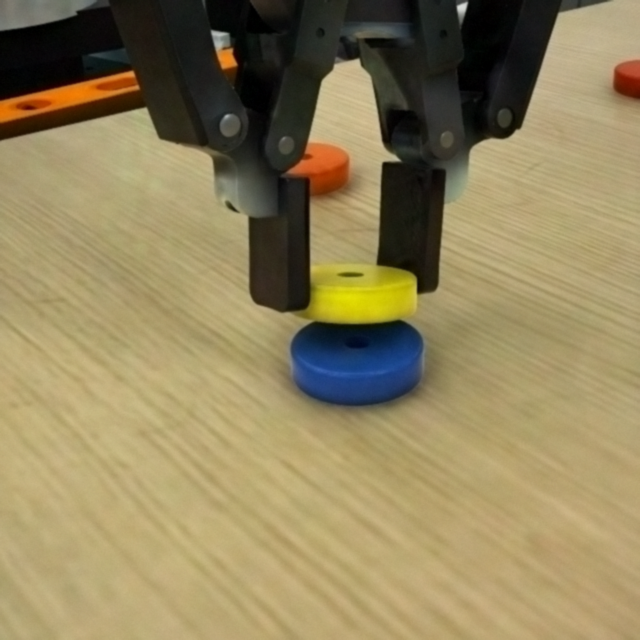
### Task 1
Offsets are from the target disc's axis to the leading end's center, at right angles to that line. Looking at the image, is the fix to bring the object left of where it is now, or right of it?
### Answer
The fix is to bring it right.
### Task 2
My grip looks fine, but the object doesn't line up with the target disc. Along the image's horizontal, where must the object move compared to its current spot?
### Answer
To the right of it.
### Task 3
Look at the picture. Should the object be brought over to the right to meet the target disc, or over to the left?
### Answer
right
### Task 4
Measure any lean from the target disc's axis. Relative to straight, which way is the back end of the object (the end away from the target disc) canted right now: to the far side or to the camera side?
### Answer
Far side
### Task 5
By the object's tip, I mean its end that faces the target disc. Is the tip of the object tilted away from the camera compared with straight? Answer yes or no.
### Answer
no
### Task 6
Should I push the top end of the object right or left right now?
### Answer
Left
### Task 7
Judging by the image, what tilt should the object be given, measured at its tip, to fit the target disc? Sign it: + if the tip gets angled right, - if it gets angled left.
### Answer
2°
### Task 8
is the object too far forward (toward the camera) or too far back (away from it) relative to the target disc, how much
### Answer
too far back, 5.7 mm
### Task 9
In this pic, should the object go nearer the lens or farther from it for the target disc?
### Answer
Nearer
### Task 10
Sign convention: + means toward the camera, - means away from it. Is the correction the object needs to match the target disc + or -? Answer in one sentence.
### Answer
The correction is +.
